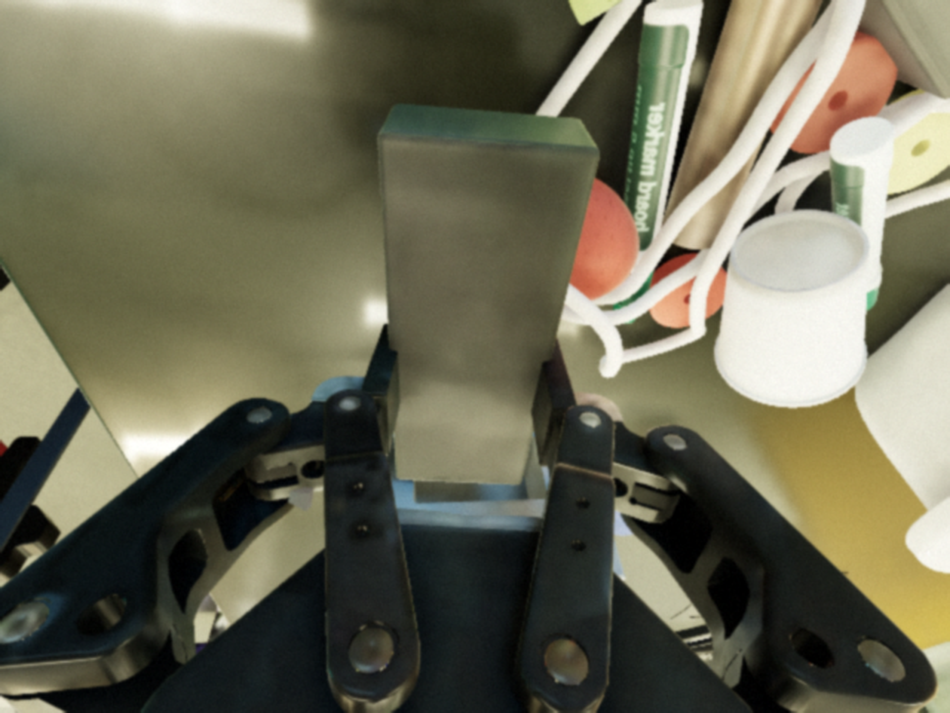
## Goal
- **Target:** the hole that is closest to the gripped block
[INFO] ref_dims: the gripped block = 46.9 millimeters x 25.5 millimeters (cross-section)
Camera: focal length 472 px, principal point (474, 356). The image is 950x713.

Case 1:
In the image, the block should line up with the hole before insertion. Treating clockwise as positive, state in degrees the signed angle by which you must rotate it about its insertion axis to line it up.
-5°
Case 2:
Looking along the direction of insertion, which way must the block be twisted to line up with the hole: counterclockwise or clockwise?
counterclockwise
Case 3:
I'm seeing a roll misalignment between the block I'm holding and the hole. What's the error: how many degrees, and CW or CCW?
5° CW
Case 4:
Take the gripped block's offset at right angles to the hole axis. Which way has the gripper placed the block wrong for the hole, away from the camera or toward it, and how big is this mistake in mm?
Away from the camera, 3.2 mm.
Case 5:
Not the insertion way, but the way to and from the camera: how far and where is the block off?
3.2 mm too far from the camera
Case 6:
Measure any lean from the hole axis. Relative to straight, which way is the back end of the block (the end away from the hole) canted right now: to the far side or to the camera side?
Far side
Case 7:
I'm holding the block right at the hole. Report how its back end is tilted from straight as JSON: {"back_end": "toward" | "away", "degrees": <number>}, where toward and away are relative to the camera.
{"back_end": "away", "degrees": 4}
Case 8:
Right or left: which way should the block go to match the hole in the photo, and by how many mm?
Right, 7.7 mm
